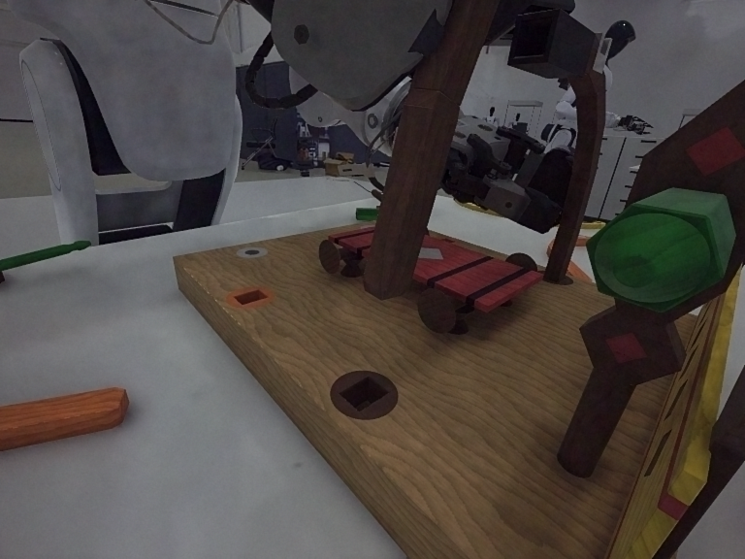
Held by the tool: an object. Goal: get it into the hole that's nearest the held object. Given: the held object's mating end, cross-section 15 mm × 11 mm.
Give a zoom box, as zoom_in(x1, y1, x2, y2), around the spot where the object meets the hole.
zoom_in(160, 170, 520, 530)
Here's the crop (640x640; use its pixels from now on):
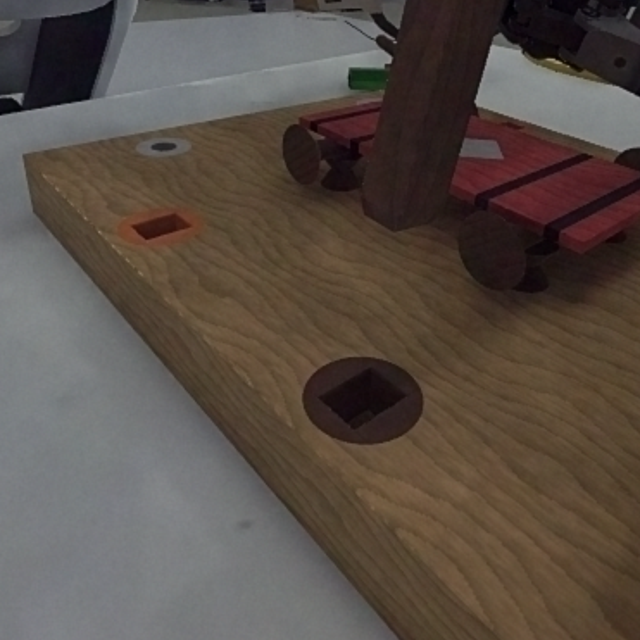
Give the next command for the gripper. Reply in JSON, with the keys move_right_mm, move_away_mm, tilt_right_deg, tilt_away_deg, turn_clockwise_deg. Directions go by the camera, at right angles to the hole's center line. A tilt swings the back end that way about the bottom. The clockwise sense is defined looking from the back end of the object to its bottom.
{"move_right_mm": -4.5, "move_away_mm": -4.9, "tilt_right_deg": -9, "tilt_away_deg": -4, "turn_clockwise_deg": 4}
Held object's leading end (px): [398, 219]
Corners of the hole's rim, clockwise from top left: [320, 397], [371, 368], [405, 395], [353, 428]
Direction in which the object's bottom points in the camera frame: [-0.22, 0.91, 0.35]
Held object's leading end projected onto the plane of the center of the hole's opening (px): [383, 383]
